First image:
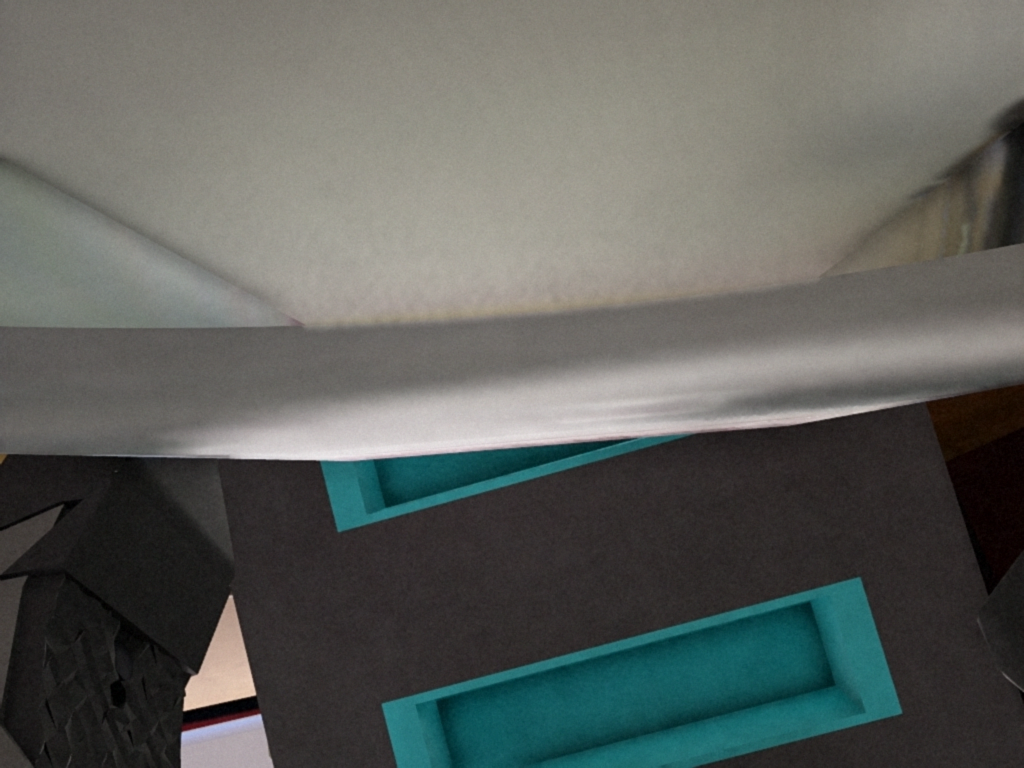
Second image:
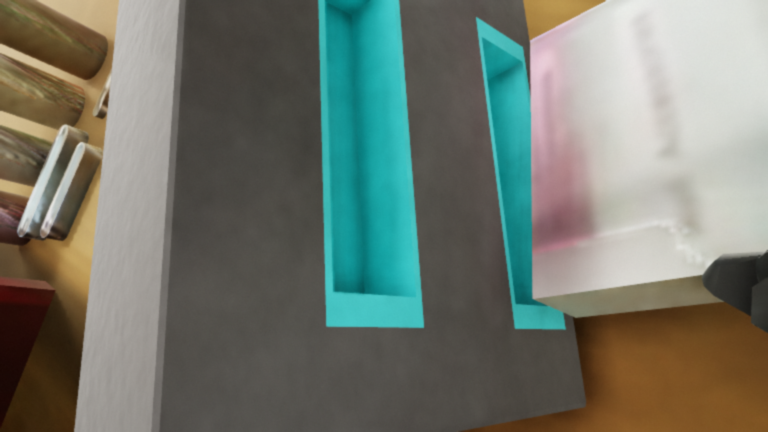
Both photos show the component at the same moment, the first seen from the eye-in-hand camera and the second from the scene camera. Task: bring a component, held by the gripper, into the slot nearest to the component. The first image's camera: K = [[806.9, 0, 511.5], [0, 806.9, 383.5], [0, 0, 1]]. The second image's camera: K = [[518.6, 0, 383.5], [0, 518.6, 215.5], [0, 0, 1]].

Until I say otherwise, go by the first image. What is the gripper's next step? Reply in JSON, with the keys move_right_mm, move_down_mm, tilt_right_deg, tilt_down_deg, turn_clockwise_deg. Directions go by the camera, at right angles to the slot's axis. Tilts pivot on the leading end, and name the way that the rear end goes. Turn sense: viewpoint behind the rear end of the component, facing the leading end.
{"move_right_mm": -2.1, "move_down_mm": 2.8, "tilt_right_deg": -1, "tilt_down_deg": 2, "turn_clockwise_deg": -11}
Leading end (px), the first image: (562, 385)
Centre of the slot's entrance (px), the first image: (551, 404)
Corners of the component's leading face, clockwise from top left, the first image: (344, 346), (775, 309), (789, 425), (351, 460)
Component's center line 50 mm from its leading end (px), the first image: (571, 335)
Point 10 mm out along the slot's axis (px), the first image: (549, 401)
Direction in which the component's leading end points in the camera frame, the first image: [0.04, 0.10, 0.99]
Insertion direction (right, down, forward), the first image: [0.07, 0.07, 1.00]
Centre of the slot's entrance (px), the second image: (519, 168)
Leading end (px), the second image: (551, 170)
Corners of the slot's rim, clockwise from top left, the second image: (481, 36), (522, 61), (559, 307), (515, 304)
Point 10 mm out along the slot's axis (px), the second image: (553, 155)
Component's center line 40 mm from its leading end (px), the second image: (734, 116)
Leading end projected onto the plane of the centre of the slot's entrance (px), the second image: (525, 179)
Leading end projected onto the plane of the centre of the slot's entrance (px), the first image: (563, 388)
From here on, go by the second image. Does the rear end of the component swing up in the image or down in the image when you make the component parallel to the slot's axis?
Up
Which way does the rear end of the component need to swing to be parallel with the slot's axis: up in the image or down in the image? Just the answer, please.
Up
